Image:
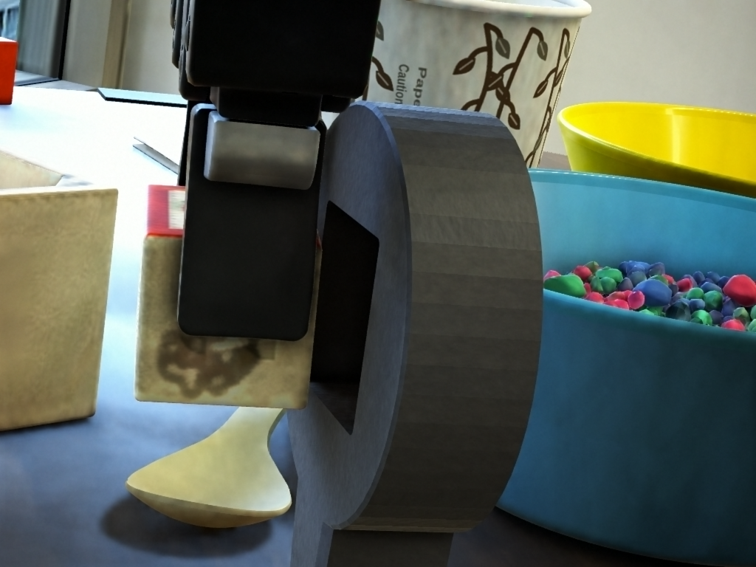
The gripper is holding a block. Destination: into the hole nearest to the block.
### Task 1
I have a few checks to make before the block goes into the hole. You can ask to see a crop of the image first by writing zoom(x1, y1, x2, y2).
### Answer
zoom(120, 100, 560, 540)
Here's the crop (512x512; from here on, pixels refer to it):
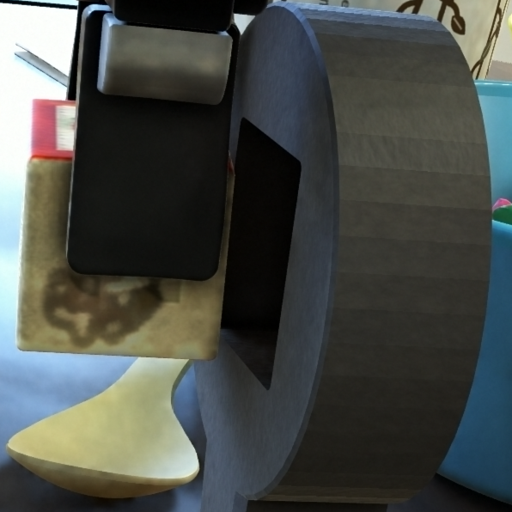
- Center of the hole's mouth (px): (255, 249)
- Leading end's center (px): (219, 232)
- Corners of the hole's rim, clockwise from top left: (241, 112), (302, 163), (269, 396), (213, 325)
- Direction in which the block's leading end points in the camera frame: [0.99, 0.06, 0.13]
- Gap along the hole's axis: 0.0044 m
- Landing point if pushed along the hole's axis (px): (247, 234)
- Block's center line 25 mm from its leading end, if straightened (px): (56, 222)
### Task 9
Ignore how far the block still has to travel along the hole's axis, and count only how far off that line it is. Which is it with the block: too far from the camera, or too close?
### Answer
Too far from the camera, 4.7 mm.
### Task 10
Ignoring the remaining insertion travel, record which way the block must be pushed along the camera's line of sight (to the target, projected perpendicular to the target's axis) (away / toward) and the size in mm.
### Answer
Toward, 4.7 mm
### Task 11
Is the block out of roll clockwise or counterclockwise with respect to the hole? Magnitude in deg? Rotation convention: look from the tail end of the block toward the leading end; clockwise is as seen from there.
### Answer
Clockwise, 6.7°
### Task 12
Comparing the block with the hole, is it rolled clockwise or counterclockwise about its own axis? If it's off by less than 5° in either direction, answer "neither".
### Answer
Clockwise
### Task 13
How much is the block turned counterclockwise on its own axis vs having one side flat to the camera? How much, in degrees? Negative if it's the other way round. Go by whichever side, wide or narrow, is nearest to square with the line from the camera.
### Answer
-21.2
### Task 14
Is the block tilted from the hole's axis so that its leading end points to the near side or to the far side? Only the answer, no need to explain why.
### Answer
Near side
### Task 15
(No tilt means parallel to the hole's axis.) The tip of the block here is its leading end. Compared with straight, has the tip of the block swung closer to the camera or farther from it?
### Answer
closer
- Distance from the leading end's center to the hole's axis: 0.0052 m
